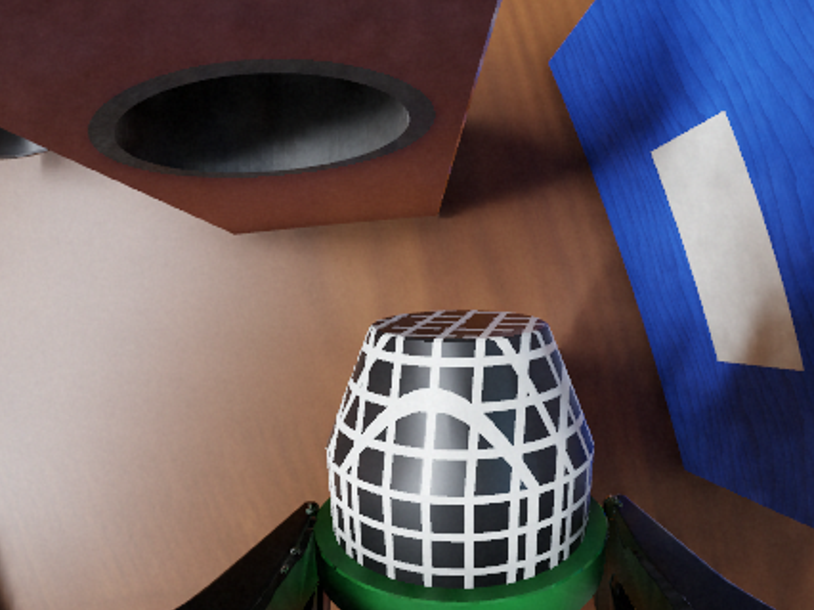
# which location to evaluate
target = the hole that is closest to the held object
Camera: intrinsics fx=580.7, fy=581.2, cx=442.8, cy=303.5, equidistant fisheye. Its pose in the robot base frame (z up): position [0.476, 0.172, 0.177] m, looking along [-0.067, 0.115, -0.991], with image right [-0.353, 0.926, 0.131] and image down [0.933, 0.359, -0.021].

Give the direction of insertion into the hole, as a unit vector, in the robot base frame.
[-0.90, -0.44, 0.00]
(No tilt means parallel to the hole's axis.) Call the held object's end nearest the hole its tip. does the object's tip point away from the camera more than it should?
no
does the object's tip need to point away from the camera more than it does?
yes
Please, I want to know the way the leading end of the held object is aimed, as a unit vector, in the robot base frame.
[-0.91, -0.38, 0.15]
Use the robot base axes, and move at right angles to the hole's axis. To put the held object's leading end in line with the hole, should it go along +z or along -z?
-z
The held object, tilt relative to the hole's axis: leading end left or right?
right
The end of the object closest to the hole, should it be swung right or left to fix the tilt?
It should be swung left.
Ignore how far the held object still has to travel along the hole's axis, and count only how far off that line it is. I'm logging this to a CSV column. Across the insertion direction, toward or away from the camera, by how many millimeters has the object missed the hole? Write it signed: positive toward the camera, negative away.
4.0
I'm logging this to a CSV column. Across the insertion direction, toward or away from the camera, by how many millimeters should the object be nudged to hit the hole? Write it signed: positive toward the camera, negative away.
-4.0
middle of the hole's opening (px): [261, 133]
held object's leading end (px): [459, 322]
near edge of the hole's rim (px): [230, 75]
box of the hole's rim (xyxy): [113, 73, 409, 172]
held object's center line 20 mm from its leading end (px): [460, 456]
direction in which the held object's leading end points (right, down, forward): [-0.01, -0.99, -0.13]
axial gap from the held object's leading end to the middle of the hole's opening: 30.3 mm
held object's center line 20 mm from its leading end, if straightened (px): [470, 462]
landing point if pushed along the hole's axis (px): [440, 112]
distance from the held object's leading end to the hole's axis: 26.8 mm
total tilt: 9 degrees
